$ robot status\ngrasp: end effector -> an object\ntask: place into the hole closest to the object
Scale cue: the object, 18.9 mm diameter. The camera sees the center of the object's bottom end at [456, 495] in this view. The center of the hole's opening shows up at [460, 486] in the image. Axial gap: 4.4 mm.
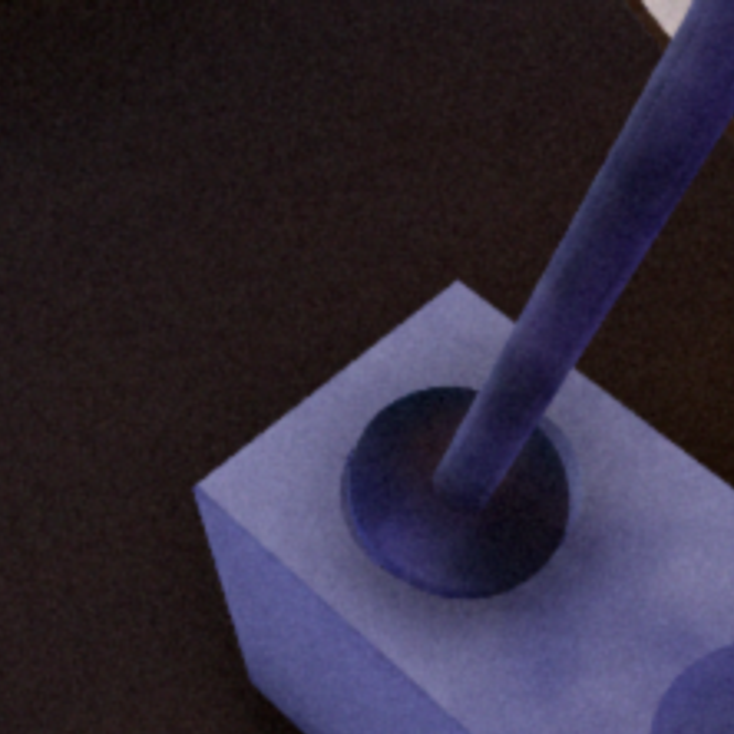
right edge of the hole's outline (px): [582, 477]
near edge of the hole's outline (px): [468, 591]
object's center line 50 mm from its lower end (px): [655, 160]
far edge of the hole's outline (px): [453, 389]
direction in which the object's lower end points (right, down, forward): [-0.20, 0.34, 0.92]
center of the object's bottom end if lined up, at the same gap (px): [458, 457]
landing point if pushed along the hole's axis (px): [458, 524]
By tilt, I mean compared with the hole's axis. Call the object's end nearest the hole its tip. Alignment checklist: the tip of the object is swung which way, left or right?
left
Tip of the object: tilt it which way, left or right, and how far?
15° to the right
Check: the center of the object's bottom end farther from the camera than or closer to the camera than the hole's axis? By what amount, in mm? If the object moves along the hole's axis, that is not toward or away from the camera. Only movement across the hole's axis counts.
closer, 4 mm
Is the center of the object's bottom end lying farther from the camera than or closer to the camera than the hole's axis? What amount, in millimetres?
closer, 4 mm
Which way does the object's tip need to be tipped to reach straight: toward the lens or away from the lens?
Toward the lens, by 11°.
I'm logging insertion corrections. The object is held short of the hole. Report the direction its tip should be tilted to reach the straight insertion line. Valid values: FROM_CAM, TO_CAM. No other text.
TO_CAM
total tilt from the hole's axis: 19°
